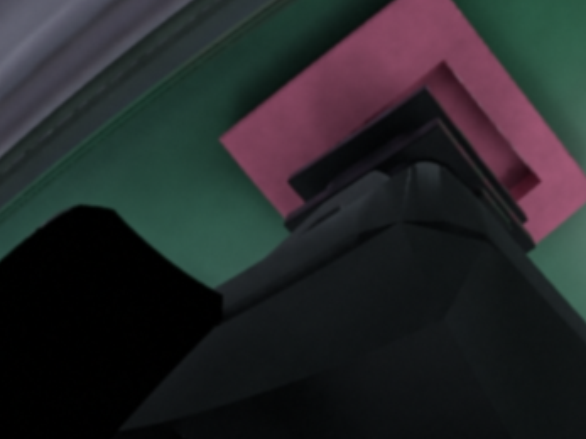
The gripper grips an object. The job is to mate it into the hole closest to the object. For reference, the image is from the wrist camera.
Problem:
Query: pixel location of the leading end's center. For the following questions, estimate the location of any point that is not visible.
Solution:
(409, 197)

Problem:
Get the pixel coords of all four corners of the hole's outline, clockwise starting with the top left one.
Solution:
(321, 154), (444, 58), (542, 181), (425, 272)

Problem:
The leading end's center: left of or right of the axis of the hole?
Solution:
left

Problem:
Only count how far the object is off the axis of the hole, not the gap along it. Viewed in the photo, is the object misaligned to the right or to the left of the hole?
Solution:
Left

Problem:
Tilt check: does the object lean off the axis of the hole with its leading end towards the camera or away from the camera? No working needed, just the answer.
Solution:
towards

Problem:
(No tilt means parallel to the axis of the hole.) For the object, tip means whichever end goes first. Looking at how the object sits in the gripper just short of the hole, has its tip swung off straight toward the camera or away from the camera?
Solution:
Its tip has swung 9.4° toward the camera.

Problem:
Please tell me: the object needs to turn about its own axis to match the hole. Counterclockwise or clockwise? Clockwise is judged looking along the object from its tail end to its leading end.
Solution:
counterclockwise

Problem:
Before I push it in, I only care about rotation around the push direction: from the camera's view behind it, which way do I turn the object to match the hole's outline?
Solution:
Counterclockwise

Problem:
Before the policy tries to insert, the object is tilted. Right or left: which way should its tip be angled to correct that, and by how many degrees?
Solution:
Left, 5.8 degrees

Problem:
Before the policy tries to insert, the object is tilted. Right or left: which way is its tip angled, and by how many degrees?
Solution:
Right, 5.8 degrees

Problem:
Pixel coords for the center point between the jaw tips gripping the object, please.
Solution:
(409, 251)

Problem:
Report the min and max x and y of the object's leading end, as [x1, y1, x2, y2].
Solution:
[288, 83, 526, 291]

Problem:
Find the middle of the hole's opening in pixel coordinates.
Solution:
(434, 170)

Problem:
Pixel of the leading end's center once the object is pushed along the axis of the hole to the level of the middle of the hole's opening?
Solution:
(405, 178)

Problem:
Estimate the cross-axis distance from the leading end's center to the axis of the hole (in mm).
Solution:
8
